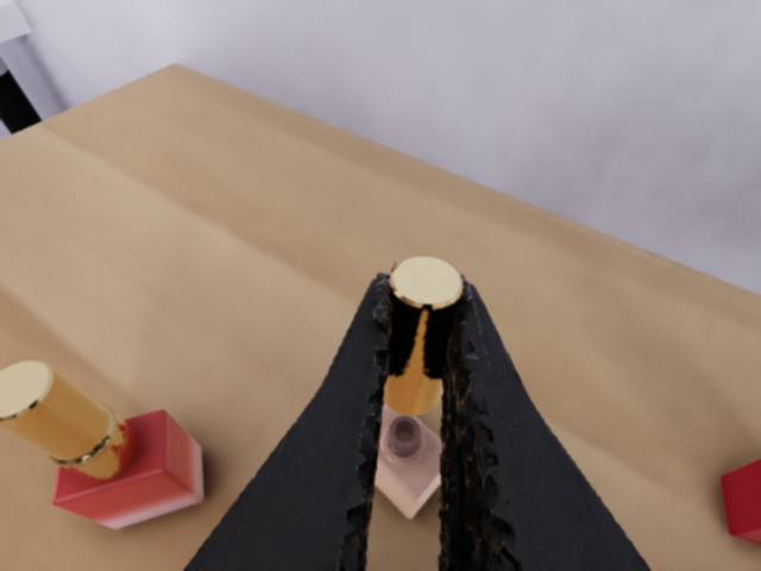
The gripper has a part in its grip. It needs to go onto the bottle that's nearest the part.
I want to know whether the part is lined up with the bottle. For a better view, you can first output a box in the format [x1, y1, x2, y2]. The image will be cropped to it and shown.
[300, 270, 540, 510]
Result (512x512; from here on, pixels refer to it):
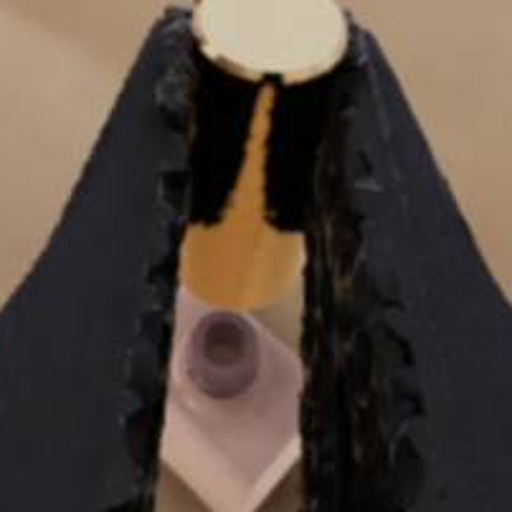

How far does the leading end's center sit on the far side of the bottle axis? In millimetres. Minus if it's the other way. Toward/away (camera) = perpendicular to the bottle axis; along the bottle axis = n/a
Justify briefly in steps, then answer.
Leading end at [236, 249], bottle at [224, 343]
Gap along the axis ≈ 29.1 mm
Pushed straight on, it lands at [224, 337]
Its miss has a component of 5.6 px further from the camera
Scale that way ≈ 6.71 px/mm
Offset = 5.6 / 6.71 = 0.8 mm
Answer: 0.8

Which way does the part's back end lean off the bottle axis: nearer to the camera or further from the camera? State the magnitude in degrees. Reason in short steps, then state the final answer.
If it were straight, the part would be seen about 26° from end-on
It's seen about 31° from end-on
Its back end leans 31 - 26 = 5° further from the camera, so its leading end points nearer to the camera
Answer: Further, 5°
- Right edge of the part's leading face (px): [302, 260]
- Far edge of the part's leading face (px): [244, 195]
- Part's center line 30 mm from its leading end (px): [260, 88]
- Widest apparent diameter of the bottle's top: 71 px
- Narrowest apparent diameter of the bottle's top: 67 px
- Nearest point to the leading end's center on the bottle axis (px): [236, 256]
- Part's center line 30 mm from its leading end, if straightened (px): [255, 110]
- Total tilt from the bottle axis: 5°
